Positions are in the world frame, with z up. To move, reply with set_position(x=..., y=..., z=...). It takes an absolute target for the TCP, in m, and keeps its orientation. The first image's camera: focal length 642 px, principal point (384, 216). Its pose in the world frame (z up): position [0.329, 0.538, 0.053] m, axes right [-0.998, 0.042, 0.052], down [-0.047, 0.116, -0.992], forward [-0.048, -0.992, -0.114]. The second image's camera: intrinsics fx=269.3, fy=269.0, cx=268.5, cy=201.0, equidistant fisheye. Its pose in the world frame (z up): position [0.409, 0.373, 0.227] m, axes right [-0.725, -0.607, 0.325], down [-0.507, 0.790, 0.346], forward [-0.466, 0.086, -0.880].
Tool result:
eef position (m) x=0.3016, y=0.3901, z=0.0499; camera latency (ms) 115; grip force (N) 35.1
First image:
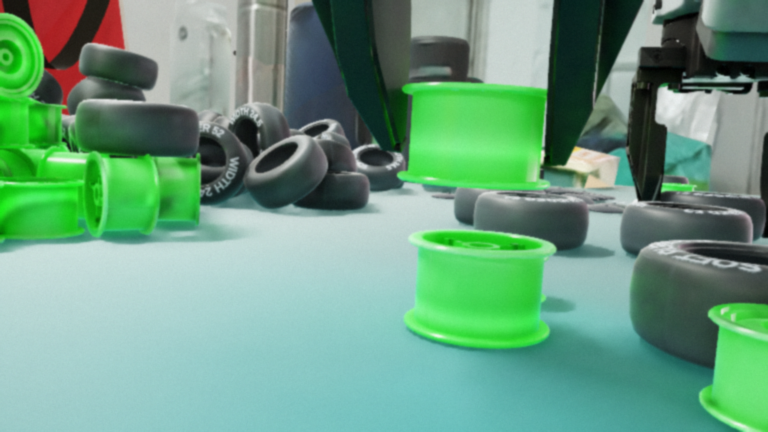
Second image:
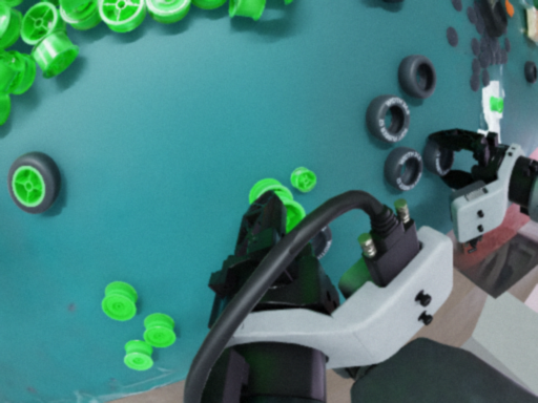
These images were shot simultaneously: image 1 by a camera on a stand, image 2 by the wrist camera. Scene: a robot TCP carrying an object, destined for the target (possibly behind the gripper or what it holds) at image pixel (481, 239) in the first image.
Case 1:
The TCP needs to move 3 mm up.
set_position(x=0.3016, y=0.3901, z=0.0529)
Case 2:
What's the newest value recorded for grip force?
35.1 N
